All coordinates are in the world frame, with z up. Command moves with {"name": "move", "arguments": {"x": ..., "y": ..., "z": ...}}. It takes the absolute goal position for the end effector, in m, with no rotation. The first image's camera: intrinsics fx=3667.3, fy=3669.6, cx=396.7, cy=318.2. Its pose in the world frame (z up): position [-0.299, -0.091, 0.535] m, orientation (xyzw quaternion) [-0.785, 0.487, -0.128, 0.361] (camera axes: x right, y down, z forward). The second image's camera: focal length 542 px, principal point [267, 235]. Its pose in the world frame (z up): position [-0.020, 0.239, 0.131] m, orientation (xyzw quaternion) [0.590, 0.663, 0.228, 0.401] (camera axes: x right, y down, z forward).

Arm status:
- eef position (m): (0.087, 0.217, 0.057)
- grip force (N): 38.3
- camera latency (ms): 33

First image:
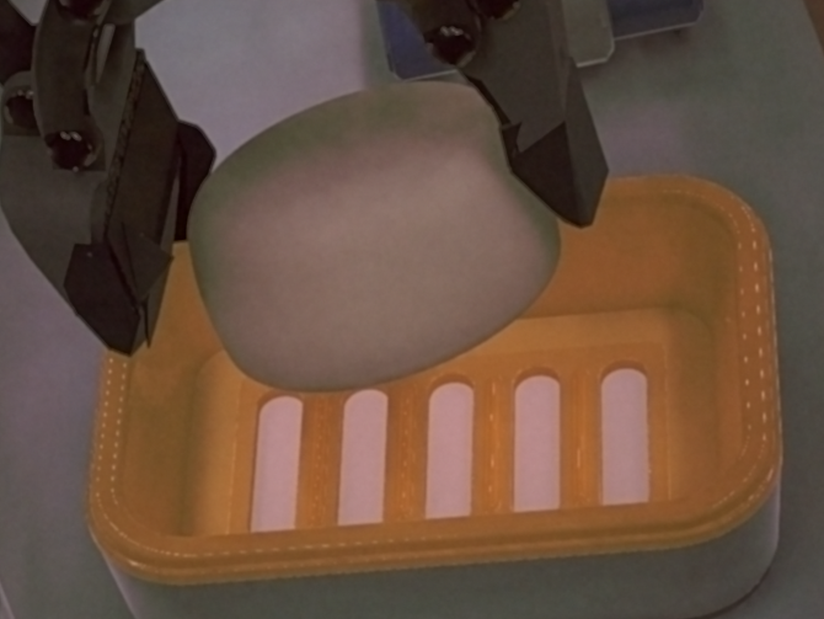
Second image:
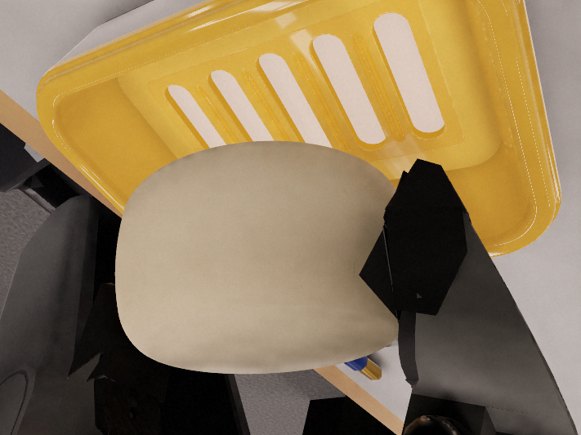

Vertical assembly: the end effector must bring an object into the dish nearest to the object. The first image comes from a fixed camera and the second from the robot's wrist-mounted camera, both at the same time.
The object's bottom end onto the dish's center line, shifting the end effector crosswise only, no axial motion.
{"name": "move", "arguments": {"x": 0.091, "y": 0.216, "z": 0.057}}
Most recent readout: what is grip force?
38.3 N
